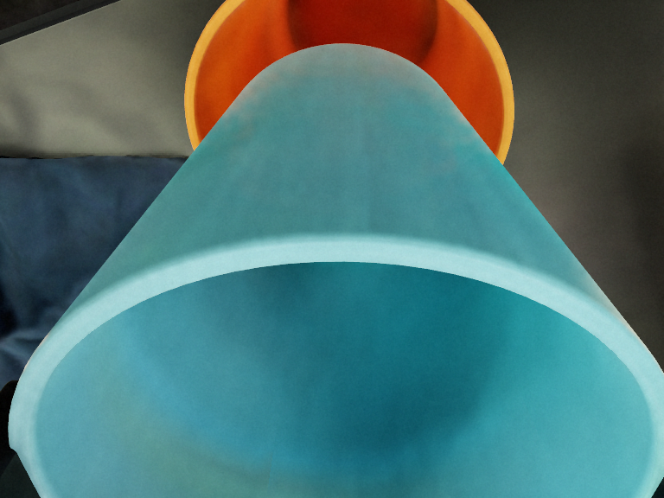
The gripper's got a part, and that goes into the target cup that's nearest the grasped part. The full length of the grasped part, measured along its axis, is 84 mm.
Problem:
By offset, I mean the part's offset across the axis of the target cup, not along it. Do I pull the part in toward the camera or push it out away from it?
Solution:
Pull it in toward the camera, 2.9 mm.
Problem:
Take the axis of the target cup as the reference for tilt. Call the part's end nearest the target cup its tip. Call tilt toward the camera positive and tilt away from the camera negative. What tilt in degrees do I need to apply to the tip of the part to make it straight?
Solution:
+2°
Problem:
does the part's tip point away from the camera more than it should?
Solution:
yes
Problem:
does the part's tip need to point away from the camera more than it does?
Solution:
no
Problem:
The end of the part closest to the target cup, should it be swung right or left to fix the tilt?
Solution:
It should be swung right.
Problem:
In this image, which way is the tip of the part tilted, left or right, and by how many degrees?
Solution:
Left, 4 degrees
